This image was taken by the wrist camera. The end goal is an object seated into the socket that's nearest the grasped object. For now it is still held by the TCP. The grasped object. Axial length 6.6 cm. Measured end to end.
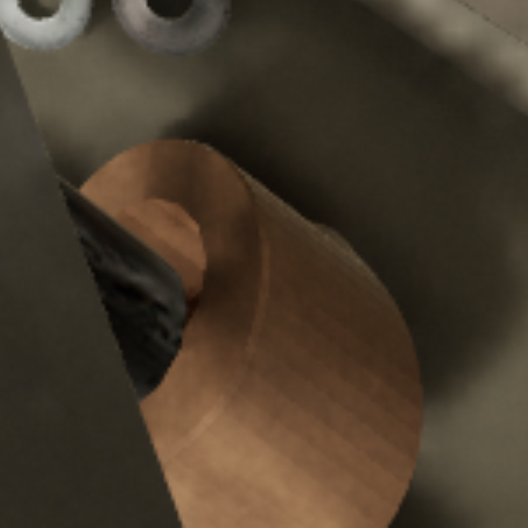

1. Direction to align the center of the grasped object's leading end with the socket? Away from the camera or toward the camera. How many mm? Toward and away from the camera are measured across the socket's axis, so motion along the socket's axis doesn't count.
Away, 11.3 mm
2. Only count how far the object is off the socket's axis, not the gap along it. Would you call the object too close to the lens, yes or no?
Yes
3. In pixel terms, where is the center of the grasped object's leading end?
(124, 328)
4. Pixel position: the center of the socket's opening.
(133, 283)
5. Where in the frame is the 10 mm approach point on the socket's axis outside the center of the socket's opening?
(57, 227)
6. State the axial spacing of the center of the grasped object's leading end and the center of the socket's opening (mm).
8.1 mm
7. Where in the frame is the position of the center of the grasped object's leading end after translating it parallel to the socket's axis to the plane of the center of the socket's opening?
(193, 379)
